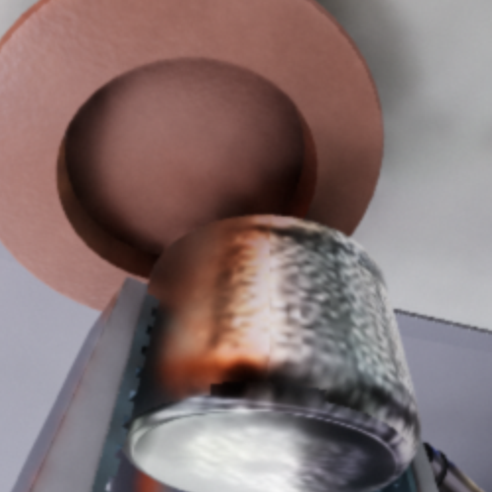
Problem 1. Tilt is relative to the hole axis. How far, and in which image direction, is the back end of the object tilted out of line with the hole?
14.0° to the left
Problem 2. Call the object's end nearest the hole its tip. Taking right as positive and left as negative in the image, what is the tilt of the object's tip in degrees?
14.0°
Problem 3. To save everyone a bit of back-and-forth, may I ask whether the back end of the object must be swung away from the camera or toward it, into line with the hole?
Toward
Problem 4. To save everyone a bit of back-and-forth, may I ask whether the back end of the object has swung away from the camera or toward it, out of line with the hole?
Away
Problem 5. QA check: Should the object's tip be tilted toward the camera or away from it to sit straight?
The tip should be tilted 3.8° away from the camera.
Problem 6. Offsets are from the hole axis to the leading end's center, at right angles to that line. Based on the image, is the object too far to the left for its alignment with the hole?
No
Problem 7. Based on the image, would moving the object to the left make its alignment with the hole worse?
No
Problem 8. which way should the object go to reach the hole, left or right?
left
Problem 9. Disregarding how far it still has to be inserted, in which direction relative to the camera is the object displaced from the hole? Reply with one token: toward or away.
away
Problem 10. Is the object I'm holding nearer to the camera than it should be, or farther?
It's farther than it should be.
